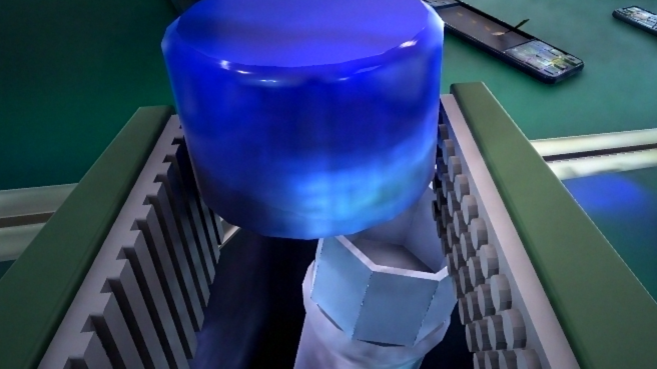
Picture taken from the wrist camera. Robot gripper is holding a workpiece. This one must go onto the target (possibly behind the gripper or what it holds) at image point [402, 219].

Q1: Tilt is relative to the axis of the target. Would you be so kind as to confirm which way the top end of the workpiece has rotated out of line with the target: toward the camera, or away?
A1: Toward
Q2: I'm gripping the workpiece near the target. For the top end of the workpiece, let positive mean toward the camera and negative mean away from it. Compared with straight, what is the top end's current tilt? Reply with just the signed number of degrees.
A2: 2
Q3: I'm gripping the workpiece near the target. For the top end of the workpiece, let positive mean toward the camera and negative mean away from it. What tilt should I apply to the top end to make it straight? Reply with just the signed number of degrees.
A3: -2
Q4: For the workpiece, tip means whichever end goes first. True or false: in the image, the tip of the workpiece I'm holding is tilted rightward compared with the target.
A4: True
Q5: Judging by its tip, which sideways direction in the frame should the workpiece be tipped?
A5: Left
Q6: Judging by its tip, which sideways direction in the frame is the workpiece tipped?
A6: Right
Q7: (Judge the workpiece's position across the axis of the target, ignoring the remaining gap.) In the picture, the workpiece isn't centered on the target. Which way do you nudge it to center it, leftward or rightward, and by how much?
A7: Rightward, 15.7 mm
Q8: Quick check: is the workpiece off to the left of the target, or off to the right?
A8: It's off to the left.
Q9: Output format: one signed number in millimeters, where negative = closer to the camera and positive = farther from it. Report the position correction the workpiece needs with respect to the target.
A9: 11.5
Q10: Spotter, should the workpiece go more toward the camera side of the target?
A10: No
